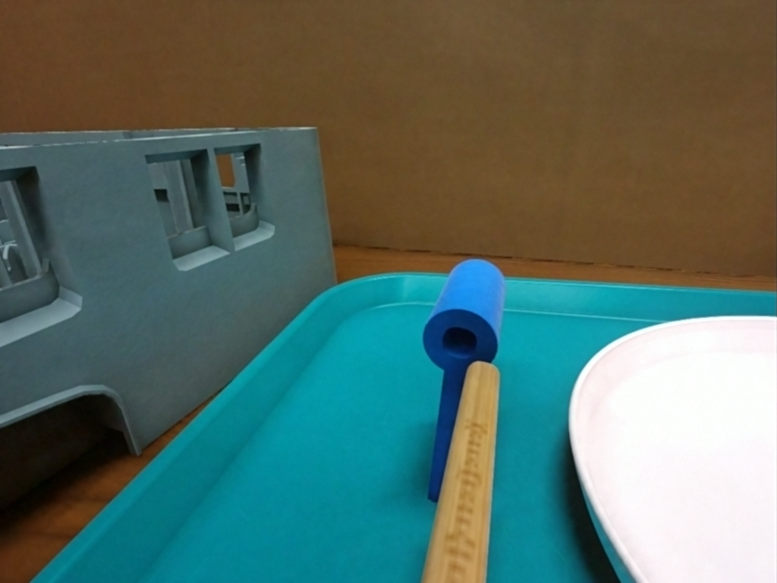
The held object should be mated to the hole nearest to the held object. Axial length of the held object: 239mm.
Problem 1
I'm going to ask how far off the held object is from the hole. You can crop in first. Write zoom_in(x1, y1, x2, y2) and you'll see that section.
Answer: zoom_in(370, 310, 570, 510)
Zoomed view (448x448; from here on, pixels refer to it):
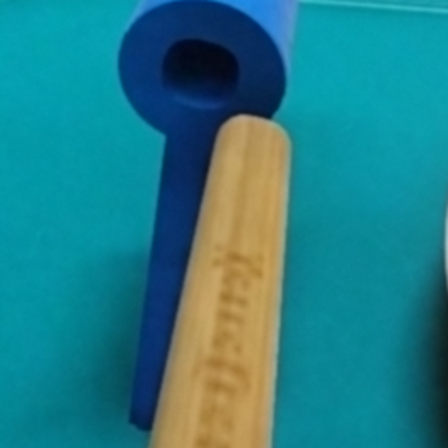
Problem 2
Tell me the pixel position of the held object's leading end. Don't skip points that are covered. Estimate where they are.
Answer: [252, 144]
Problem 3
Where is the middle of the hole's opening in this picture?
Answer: [199, 74]
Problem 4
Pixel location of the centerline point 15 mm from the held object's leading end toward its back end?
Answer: [239, 235]
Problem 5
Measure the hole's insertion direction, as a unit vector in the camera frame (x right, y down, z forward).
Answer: [0.28, -0.37, 0.89]
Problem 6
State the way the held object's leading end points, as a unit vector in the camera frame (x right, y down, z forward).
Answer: [0.27, -0.34, 0.90]
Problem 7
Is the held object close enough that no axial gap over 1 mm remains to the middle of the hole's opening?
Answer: no
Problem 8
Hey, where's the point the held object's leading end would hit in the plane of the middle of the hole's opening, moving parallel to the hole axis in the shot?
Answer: [260, 103]
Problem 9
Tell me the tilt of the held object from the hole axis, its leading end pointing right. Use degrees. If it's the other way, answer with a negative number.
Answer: -0.8
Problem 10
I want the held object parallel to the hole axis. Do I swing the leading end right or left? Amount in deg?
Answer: 0.8° right
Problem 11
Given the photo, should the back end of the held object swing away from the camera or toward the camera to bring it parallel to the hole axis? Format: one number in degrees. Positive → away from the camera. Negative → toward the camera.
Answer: 1.8
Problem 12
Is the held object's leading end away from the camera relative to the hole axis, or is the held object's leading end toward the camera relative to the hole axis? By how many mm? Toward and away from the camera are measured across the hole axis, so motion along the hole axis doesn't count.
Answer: 2 mm away
